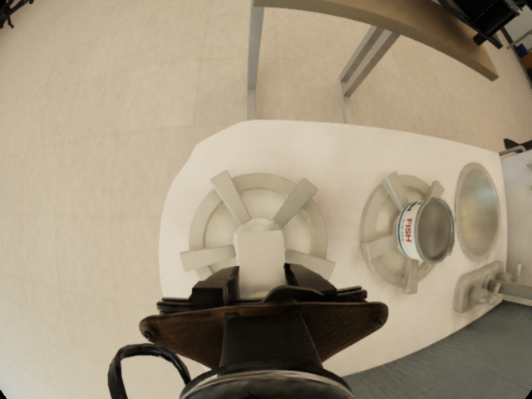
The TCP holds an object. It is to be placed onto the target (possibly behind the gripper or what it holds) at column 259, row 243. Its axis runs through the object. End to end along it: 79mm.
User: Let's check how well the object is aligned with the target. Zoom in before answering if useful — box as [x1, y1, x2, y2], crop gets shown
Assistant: [200, 200, 310, 310]
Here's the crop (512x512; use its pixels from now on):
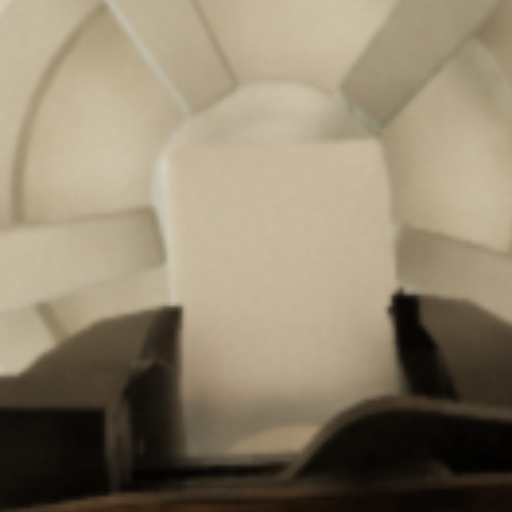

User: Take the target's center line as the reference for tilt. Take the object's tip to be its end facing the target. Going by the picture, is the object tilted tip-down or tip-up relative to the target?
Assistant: tip-up

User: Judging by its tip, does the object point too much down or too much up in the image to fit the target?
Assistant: up

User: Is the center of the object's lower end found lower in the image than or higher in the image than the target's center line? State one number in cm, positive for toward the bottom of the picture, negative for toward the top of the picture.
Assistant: 0.43

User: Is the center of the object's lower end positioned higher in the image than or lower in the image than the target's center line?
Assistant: Lower

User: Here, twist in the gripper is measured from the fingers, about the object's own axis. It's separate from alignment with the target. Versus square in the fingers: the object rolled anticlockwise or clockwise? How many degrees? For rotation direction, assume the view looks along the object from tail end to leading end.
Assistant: 2 degrees clockwise

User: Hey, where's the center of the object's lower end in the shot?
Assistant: [276, 237]

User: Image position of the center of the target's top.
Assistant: [275, 201]

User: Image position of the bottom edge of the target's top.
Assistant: [275, 289]

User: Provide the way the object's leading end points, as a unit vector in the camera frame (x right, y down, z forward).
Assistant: [-0.07, -0.31, 0.95]

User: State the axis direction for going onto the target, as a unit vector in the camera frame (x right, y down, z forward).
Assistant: [-0.09, 0.11, 0.99]

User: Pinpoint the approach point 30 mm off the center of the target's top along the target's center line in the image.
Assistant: [286, 216]

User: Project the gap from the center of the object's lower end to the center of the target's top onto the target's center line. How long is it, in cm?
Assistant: Unclear from nearly end-on: about 1.40 to 3.60 cm. A side view would help.

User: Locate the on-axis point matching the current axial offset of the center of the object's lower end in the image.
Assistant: [283, 212]

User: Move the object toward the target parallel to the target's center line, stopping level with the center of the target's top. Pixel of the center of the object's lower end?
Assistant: [268, 223]
